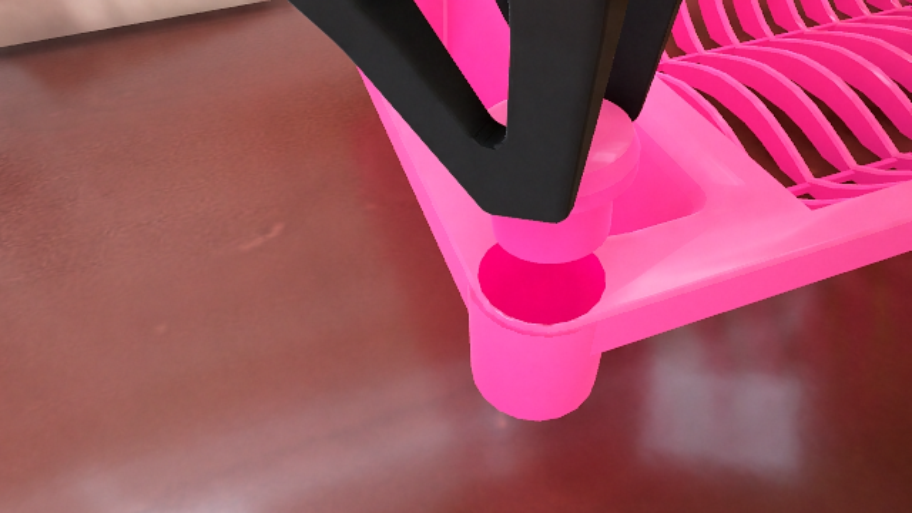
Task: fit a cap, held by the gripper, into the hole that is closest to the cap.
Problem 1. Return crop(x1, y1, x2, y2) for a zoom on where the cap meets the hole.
crop(420, 130, 660, 370)
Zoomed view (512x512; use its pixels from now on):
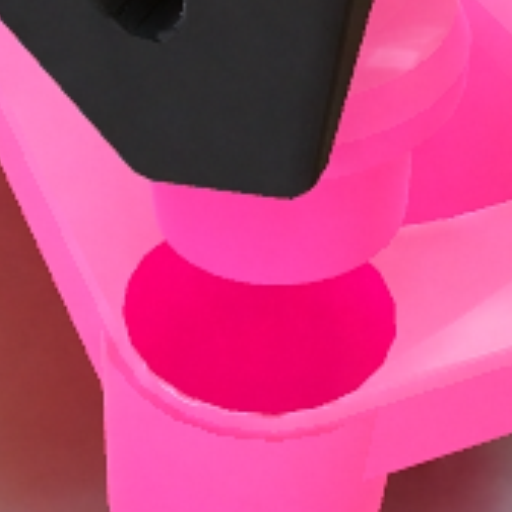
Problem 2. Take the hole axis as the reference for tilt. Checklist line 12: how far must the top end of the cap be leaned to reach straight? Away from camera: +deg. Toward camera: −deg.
-2°
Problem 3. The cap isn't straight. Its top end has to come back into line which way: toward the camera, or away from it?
toward
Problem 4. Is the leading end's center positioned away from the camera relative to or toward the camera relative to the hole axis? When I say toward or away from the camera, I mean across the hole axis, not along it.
away
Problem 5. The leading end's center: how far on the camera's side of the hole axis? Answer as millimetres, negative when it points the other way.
-6.8
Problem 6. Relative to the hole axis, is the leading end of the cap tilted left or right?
right
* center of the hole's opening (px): (258, 308)
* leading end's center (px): (278, 198)
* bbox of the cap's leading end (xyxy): [153, 122, 407, 285]
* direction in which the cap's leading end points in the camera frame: [0.12, 0.72, 0.68]
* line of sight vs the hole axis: 42 degrees
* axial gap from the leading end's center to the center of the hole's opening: 7.2 mm
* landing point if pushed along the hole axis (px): (272, 254)
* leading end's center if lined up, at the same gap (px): (263, 251)
